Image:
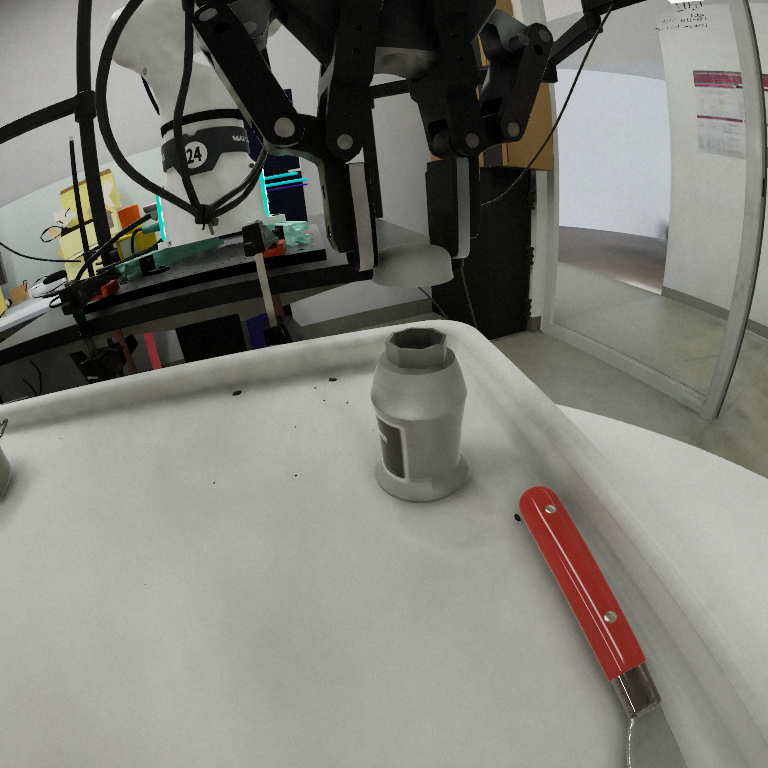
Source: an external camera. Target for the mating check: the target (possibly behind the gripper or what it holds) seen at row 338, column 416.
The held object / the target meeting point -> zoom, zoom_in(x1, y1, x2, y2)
zoom_in(320, 210, 470, 360)
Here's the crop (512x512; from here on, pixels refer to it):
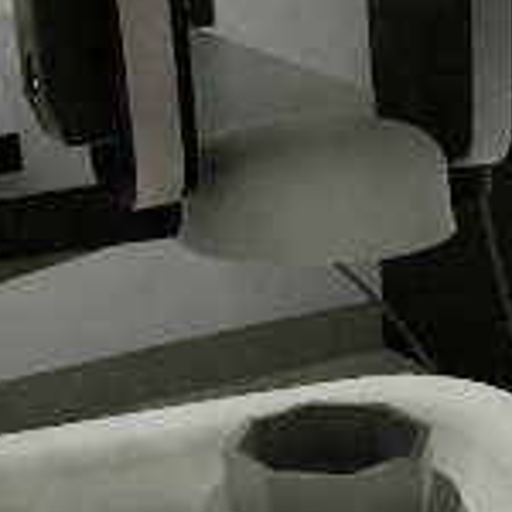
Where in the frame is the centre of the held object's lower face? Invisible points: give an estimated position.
x=316, y=228
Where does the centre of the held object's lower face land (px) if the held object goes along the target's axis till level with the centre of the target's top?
x=328, y=429
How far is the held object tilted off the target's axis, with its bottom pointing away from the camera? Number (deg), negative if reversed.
0
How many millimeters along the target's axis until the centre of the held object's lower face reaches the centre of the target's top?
23.5 mm
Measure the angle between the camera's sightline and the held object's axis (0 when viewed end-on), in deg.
76 degrees
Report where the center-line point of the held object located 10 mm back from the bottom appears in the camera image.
x=312, y=137
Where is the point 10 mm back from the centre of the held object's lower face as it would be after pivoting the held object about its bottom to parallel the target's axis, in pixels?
x=311, y=137
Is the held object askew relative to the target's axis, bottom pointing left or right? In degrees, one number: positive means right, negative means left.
-1
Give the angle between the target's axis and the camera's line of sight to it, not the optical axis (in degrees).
67 degrees
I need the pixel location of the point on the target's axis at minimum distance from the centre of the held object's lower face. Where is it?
x=316, y=233
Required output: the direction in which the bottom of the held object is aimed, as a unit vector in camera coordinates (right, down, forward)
[0.07, 0.87, 0.50]
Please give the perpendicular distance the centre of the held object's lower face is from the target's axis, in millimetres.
2.4 mm
